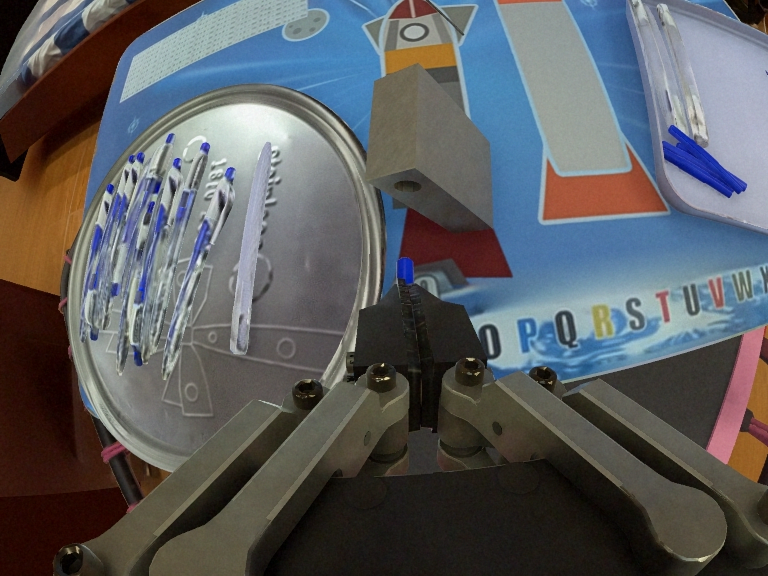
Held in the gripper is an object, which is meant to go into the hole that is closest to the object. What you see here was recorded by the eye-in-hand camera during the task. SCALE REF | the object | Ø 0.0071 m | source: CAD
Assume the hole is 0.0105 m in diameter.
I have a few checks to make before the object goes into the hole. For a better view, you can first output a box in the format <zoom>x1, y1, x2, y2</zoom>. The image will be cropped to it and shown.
<zoom>340, 160, 510, 330</zoom>
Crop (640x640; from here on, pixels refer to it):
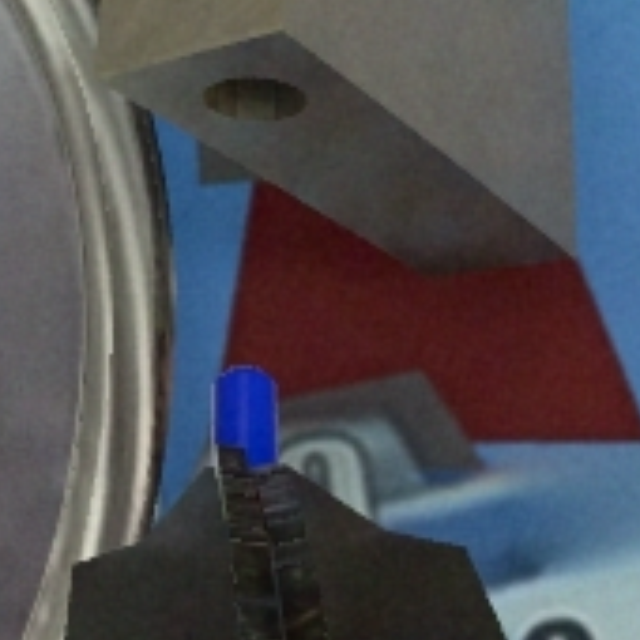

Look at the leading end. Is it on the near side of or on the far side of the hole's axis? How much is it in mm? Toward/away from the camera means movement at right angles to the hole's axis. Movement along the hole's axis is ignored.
far side, 2.2 mm

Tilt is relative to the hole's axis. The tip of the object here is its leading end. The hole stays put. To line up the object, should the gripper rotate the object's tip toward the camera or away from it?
Rotate the tip 10° toward the camera.

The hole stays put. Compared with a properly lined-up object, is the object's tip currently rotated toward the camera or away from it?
The tip is rotated 10° away from the camera.

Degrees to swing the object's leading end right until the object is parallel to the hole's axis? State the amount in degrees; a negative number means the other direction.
3

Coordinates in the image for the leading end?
(243, 373)

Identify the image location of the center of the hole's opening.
(255, 99)

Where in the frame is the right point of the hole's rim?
(308, 102)

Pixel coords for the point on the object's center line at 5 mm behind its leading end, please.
(244, 422)

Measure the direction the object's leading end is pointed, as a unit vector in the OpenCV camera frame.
[0.01, -0.94, 0.33]

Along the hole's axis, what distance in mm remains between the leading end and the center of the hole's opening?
27.7 mm

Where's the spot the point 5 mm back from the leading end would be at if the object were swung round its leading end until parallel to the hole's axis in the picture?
(241, 424)

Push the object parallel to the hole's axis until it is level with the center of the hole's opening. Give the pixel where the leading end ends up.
(256, 108)
